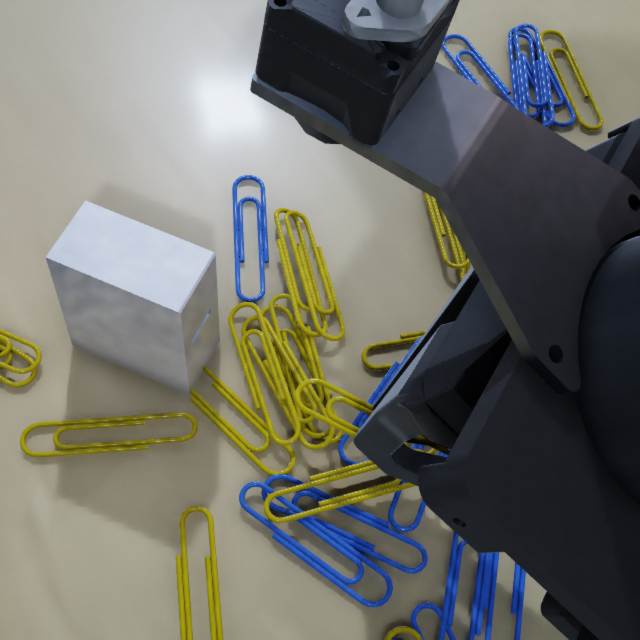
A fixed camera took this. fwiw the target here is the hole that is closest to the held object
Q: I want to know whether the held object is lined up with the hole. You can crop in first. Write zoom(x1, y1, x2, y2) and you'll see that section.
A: zoom(110, 220, 380, 490)
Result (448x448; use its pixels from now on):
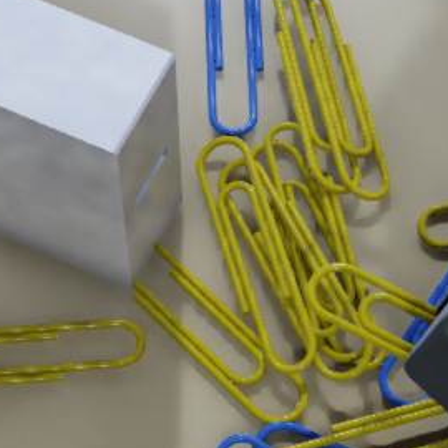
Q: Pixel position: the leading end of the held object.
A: (310, 278)
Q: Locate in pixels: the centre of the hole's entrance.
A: (152, 176)
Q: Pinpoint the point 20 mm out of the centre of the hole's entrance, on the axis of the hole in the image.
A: (259, 220)
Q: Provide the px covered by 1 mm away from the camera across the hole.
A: 1.5
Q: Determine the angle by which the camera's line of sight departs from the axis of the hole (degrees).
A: 75
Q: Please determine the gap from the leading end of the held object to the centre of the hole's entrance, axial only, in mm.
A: 31.5
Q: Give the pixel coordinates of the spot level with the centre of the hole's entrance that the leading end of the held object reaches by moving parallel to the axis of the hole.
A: (141, 207)
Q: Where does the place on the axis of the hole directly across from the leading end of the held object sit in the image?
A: (322, 246)
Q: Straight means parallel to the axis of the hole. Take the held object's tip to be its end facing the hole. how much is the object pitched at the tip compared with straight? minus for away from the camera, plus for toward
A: -3°
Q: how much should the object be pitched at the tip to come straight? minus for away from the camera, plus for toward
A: +3°
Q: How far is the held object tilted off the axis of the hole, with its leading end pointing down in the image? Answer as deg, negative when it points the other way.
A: -4
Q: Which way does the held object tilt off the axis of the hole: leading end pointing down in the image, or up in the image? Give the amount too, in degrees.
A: 4° up
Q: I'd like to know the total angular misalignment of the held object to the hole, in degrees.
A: 5
